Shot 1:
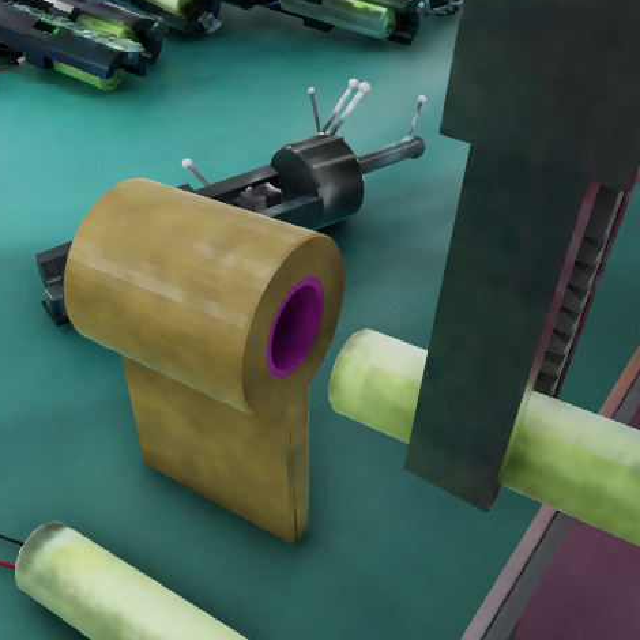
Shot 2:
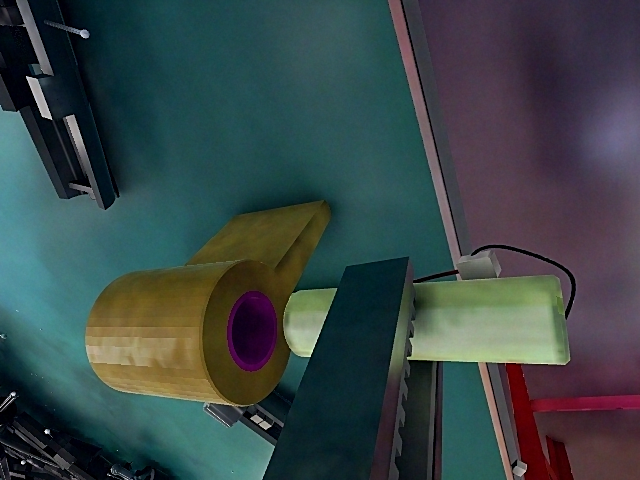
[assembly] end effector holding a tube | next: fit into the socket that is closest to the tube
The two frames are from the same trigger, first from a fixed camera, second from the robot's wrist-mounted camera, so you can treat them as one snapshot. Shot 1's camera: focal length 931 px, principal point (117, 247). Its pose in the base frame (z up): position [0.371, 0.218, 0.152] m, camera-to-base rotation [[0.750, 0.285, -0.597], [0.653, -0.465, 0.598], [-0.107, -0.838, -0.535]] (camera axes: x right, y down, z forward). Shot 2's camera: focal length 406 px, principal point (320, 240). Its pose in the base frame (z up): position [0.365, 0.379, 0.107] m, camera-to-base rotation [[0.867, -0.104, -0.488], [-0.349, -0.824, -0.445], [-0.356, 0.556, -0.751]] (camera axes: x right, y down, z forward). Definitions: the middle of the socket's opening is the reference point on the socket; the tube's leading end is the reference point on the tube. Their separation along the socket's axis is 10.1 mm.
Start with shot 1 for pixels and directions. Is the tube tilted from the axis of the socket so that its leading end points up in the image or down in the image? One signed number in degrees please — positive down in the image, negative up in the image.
0

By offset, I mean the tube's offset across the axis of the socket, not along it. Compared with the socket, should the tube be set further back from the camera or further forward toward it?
Further forward

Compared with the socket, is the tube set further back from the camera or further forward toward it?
Further back

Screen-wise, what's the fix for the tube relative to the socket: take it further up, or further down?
Take it further up on the screen.

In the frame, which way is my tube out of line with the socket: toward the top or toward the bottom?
bottom

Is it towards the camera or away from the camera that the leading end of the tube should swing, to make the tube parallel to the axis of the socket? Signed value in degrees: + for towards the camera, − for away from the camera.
-1

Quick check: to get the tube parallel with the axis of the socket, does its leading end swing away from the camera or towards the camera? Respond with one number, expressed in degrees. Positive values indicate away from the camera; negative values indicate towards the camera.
1
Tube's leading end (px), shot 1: (346, 367)
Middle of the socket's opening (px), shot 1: (296, 328)
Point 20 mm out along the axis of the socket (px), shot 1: (407, 371)
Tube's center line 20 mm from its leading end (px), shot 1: (466, 416)
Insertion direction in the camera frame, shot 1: [-0.75, -0.29, 0.60]
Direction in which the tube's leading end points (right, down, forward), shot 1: [-0.75, -0.29, 0.59]
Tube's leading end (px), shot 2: (298, 322)
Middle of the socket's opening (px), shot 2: (254, 330)
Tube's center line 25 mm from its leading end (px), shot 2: (406, 321)
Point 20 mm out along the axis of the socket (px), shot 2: (330, 330)
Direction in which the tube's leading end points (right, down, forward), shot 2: [-0.87, 0.11, 0.48]
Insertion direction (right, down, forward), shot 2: [-0.87, 0.10, 0.49]
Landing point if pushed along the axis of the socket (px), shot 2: (262, 323)
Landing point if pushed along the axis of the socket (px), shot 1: (293, 346)

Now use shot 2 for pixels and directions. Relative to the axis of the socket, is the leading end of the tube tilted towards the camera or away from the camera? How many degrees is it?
0 degrees
